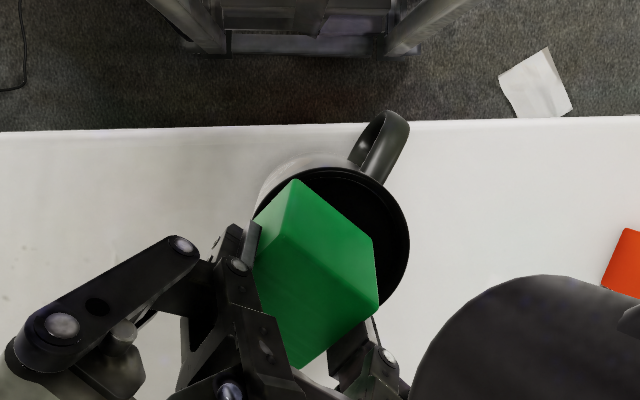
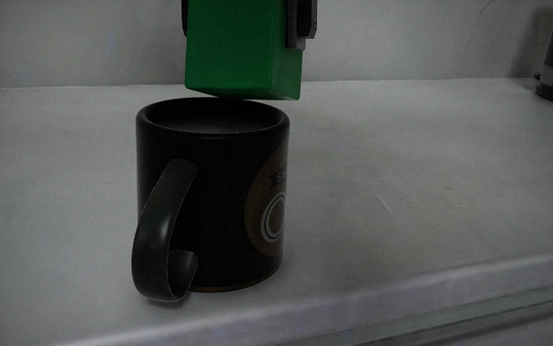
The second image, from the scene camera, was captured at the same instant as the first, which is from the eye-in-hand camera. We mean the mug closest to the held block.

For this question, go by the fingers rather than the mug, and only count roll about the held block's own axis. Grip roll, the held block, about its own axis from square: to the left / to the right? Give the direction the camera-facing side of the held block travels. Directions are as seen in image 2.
Left

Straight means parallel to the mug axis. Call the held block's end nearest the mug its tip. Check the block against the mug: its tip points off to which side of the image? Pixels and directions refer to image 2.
Left

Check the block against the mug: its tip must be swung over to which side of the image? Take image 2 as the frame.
Right

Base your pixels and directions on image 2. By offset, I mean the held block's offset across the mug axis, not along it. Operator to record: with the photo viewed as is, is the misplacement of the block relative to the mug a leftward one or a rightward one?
Rightward

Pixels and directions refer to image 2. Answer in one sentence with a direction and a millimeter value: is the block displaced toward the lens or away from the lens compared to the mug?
It is displaced 5.1 mm toward the lens.

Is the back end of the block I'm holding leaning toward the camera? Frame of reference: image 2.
No.
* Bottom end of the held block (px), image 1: (301, 240)
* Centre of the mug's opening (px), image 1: (329, 250)
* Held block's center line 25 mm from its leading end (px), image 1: (296, 271)
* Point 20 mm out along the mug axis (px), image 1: (333, 263)
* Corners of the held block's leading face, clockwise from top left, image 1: (295, 175), (373, 238), (307, 295), (231, 241)
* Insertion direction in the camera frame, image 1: [-0.07, -0.18, 0.98]
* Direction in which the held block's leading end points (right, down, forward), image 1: [0.05, -0.47, 0.88]
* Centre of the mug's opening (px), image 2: (214, 113)
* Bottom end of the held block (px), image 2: (244, 95)
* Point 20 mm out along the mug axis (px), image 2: (214, 78)
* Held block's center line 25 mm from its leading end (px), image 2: (247, 49)
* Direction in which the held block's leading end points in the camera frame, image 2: [-0.06, 1.00, 0.04]
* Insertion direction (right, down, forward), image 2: [-0.06, 0.93, 0.36]
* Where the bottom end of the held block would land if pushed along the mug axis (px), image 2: (243, 116)
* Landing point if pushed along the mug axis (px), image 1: (301, 233)

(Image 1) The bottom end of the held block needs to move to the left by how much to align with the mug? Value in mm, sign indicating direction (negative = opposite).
-12.8

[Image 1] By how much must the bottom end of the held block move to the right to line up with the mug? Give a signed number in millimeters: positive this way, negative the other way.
12.8
